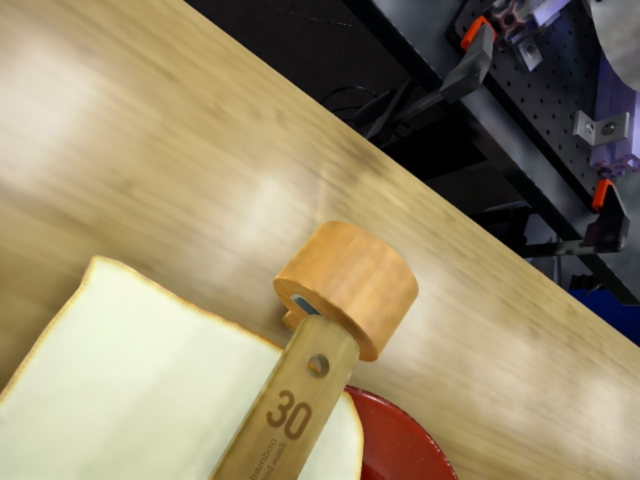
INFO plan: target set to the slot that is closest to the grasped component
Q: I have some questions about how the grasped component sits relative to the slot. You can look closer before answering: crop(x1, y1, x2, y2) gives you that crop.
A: crop(190, 180, 490, 480)
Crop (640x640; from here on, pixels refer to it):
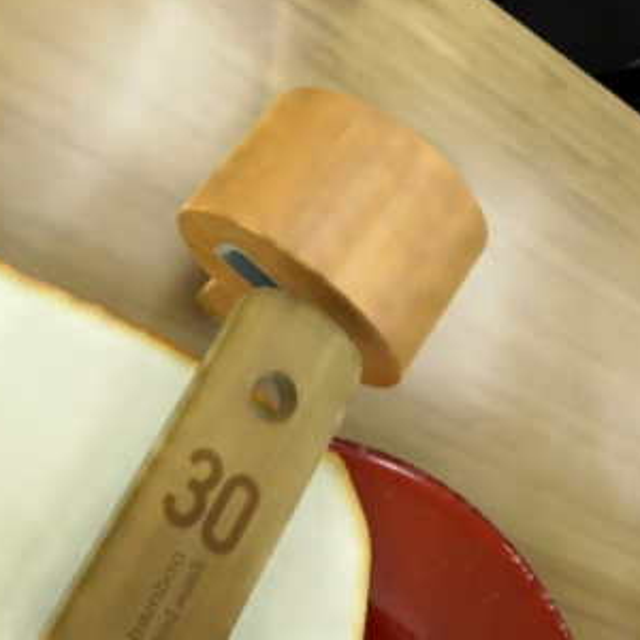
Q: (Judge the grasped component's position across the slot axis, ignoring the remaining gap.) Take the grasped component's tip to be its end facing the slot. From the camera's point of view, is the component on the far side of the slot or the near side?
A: The near side
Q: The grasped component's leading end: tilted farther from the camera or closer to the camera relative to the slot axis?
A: Farther
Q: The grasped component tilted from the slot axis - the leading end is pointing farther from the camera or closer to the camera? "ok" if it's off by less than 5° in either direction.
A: ok
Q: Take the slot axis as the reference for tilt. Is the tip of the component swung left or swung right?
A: It's swung left.
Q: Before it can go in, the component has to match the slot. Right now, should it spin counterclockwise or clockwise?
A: clockwise
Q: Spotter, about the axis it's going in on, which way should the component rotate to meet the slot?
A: Clockwise
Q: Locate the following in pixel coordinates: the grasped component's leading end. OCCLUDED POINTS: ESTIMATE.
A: [314, 310]
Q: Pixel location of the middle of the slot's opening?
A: [282, 301]
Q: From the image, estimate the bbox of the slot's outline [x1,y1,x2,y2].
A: [218, 248, 350, 349]
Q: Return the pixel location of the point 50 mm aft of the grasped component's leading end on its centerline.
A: [147, 599]
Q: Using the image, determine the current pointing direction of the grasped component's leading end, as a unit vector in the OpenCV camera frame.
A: [0.50, -0.72, 0.48]
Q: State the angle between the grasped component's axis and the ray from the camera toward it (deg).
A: 71°
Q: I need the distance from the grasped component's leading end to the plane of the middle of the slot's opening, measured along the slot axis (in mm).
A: 2.5 mm
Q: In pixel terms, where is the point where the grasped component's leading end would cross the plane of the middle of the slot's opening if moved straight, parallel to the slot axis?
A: [322, 298]
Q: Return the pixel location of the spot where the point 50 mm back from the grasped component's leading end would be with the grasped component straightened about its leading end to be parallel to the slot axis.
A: [120, 576]
